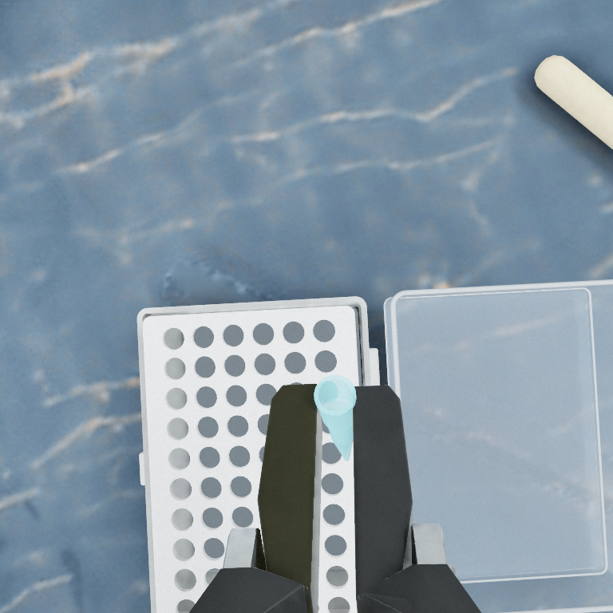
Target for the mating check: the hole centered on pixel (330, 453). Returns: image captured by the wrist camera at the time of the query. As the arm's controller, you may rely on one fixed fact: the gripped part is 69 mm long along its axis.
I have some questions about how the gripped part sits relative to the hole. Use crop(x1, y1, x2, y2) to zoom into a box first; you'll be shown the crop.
crop(300, 410, 420, 530)
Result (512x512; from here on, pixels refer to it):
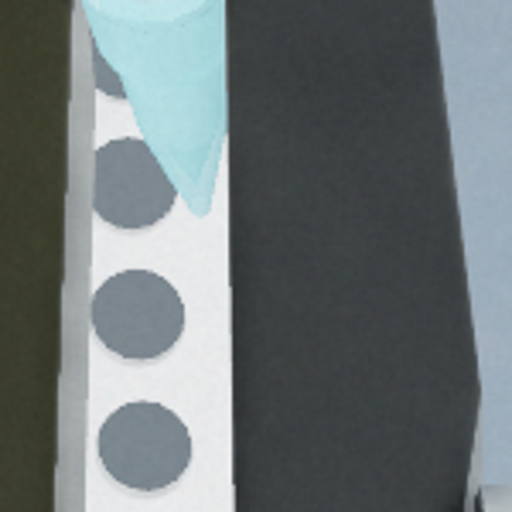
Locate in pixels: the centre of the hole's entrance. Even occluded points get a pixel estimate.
(129, 186)
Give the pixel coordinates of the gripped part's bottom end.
(200, 206)
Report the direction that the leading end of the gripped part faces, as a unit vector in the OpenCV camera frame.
[0.10, 0.43, 0.90]
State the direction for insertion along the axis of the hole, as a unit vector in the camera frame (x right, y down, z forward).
[0.08, 0.01, 1.00]
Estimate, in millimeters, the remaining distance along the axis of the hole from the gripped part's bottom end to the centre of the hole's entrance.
Unclear from nearly end-on: roughly 3 to 26 mm. A look from the side would help.
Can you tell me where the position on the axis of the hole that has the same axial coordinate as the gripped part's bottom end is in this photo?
(121, 225)
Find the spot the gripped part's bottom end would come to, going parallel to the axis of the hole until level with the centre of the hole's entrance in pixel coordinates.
(203, 168)
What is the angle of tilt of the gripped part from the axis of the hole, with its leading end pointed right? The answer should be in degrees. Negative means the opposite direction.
+1
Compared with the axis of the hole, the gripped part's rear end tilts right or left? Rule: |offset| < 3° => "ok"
ok
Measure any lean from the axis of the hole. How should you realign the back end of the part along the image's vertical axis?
Tilt it down
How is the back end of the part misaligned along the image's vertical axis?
Tilted up
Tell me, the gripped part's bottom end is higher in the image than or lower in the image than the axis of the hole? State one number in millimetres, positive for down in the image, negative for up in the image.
-2
